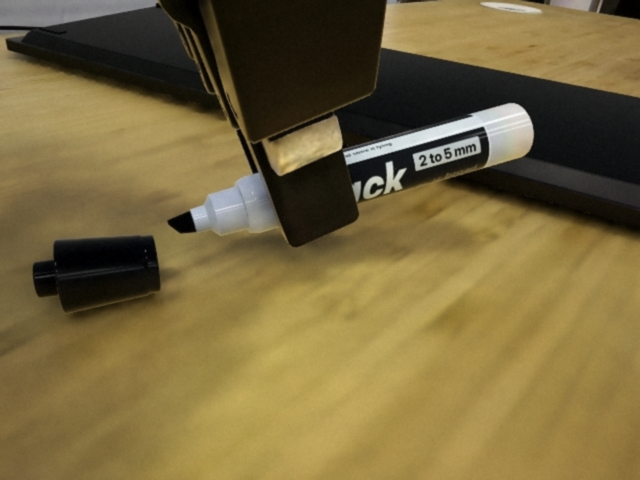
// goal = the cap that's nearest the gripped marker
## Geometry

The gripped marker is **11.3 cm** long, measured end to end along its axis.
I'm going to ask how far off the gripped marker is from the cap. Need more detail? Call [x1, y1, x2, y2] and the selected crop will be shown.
[120, 120, 330, 330]
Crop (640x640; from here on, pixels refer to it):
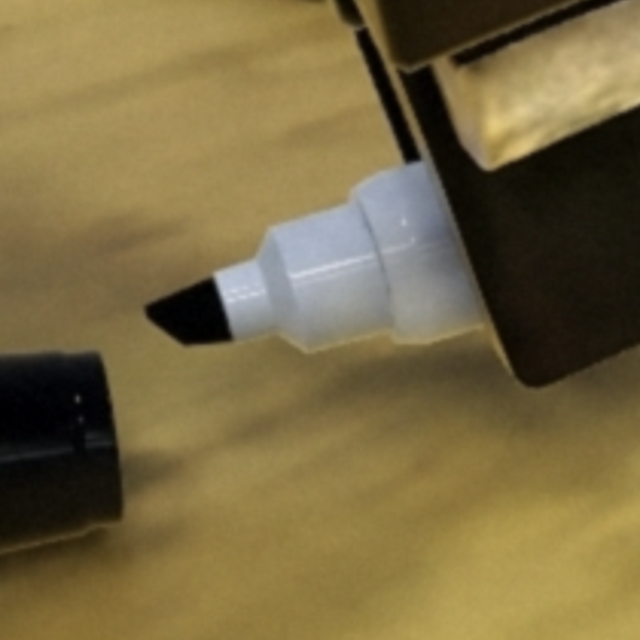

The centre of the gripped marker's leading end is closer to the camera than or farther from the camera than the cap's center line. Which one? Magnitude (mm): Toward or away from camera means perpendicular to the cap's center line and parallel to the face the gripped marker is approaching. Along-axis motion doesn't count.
Can't tell exactly from this view: probably between 2 mm farther and 19 mm farther. A closer look or another angle would help.

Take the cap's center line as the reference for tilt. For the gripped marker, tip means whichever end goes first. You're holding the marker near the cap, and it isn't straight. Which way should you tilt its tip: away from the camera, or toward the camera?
toward

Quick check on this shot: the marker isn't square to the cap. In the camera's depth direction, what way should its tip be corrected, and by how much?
Toward the camera, 6.6°

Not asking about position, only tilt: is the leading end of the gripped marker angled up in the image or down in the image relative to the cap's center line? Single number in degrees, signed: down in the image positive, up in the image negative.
9.1

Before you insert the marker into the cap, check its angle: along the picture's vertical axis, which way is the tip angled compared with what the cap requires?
Down

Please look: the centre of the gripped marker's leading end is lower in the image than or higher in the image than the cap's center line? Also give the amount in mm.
higher, 9 mm

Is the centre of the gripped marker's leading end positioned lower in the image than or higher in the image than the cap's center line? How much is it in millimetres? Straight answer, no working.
higher, 9 mm
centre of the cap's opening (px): (111, 435)
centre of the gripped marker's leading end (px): (148, 323)
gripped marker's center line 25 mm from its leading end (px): (413, 248)
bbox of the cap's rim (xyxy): [100, 361, 123, 510]
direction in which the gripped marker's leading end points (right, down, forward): [-0.93, 0.29, -0.24]
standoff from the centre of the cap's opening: 5 mm
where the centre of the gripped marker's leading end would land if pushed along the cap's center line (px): (93, 329)
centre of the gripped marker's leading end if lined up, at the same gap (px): (167, 427)
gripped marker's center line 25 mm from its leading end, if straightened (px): (417, 291)
